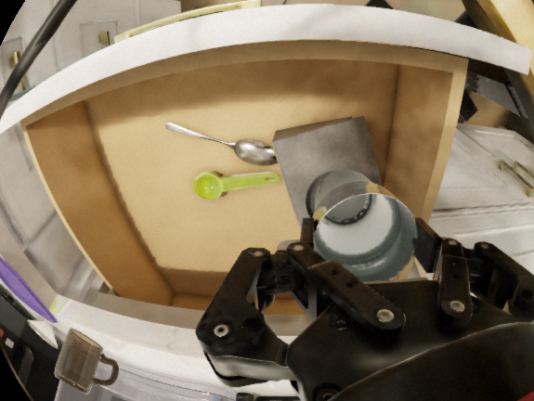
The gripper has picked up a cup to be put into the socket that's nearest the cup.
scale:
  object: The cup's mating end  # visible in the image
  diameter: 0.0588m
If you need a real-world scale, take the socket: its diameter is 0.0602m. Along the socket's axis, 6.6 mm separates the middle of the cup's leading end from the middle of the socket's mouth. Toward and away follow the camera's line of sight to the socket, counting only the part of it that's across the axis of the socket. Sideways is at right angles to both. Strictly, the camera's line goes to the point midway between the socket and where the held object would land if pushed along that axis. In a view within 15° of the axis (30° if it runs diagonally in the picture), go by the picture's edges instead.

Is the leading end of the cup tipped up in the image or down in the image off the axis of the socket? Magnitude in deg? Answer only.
up, 12 degrees
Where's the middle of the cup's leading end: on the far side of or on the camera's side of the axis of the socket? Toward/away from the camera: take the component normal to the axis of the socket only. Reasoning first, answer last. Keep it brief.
Leading end at [344, 197], socket at [335, 200]
Gap along the axis ≈ 6.6 mm
Pushed straight in, it lands at [342, 196]
Its miss has a component of 4.1 px away from the camera
Scale that way ≈ 0.94 px/mm
Offset = 4.1 / 0.94 = 4.4 mm
Answer: far side
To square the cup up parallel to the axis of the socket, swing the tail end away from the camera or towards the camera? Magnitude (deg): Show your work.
Leading end at [344, 197]
50 mm back along its center line: [353, 216]
If it were straight, that would be at [364, 207]
The difference has a component of 4.4 px towards the camera
At about 1.14 px/mm, that's 4.4 / 1.14 = 3.9 mm
Its tail end leans asin(3.9 / 50) = 4° that way, so its leading end points away from the camera
Answer: away, 4 degrees
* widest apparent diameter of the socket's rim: 60 px
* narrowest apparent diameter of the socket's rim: 56 px
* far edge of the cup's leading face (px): [365, 209]
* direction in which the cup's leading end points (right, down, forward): [-0.08, -0.30, 0.95]
